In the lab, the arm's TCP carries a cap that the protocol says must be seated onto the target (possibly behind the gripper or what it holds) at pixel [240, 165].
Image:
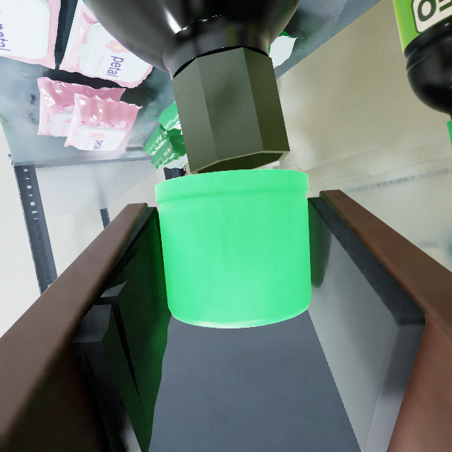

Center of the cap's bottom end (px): (230, 182)
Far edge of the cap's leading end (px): (233, 190)
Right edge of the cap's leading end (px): (306, 176)
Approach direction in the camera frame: [-0.20, -0.98, -0.03]
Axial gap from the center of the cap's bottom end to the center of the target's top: 4.9 mm
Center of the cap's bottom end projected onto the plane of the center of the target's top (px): (226, 158)
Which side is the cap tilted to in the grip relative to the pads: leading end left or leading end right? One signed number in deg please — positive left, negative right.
0
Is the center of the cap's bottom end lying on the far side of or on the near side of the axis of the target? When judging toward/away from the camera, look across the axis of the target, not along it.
Near side
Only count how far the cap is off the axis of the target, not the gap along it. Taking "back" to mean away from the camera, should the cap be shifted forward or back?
back
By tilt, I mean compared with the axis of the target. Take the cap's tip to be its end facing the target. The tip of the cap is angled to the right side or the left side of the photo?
It is angled to the right side.
